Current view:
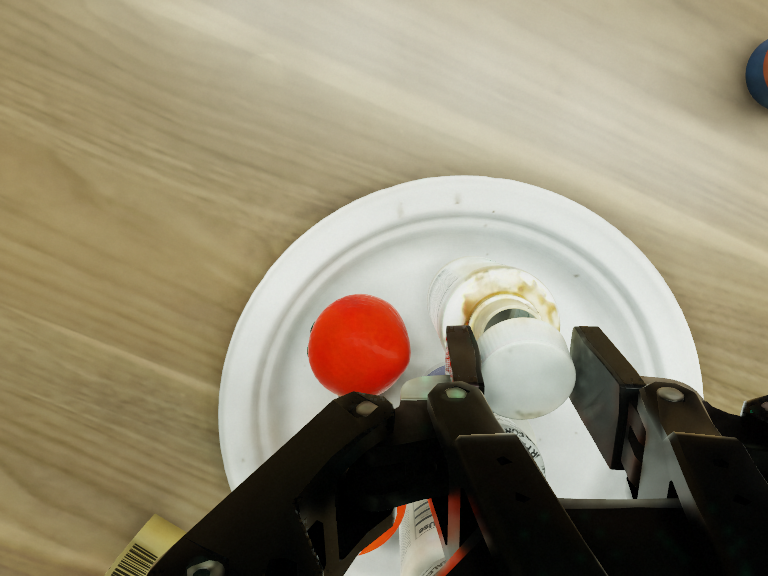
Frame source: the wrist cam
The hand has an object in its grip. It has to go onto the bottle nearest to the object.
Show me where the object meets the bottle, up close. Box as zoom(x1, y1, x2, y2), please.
zoom(410, 260, 600, 450)
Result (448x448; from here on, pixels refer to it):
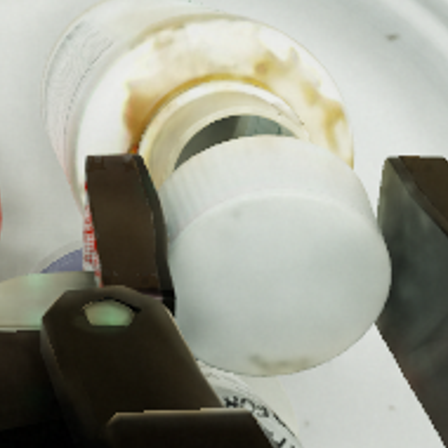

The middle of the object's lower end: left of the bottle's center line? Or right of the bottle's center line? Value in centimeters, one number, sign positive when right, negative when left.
-0.28

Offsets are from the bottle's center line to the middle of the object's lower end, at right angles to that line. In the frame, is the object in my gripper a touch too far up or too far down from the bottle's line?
down

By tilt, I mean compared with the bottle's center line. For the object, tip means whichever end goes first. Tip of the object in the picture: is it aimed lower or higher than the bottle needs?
higher

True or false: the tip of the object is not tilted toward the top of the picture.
False

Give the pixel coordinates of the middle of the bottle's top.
(243, 185)

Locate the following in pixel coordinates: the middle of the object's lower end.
(256, 230)

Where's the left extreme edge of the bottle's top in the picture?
(162, 185)

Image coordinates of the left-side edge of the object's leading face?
(141, 229)

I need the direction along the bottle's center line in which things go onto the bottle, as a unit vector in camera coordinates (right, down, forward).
[0.01, -0.12, 0.99]

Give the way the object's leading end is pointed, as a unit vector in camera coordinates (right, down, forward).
[0.01, -0.49, 0.87]

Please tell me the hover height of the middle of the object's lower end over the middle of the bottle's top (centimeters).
2.08

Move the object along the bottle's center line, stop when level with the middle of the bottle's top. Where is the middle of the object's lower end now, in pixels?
(222, 193)

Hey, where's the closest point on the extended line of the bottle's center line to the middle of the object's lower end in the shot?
(279, 220)
